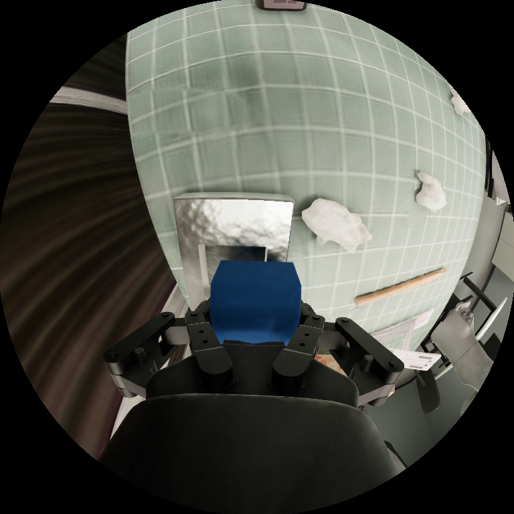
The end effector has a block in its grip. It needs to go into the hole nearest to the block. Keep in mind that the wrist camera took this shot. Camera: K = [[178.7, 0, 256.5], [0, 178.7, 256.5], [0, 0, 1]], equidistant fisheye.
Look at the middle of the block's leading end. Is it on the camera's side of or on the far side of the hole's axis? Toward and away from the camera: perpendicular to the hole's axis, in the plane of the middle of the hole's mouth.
Far side
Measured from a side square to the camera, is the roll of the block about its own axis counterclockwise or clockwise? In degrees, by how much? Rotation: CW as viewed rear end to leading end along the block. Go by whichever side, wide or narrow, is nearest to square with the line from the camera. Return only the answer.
Counterclockwise, 1 deg
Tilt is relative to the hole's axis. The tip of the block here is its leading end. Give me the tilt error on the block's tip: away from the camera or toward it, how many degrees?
Away from the camera, 4°
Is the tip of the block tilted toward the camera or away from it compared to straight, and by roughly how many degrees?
Away from the camera, 4°
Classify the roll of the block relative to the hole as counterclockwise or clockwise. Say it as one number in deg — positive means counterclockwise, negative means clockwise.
1
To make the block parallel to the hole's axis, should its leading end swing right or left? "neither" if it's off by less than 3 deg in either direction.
neither
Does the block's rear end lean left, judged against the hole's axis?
Yes
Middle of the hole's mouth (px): (232, 274)
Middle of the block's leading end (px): (256, 291)
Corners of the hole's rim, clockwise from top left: (197, 244), (267, 247), (262, 300), (205, 297)
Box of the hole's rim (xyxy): [197, 244, 267, 300]
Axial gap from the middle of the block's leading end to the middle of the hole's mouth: 19.4 mm
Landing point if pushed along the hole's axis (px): (256, 279)
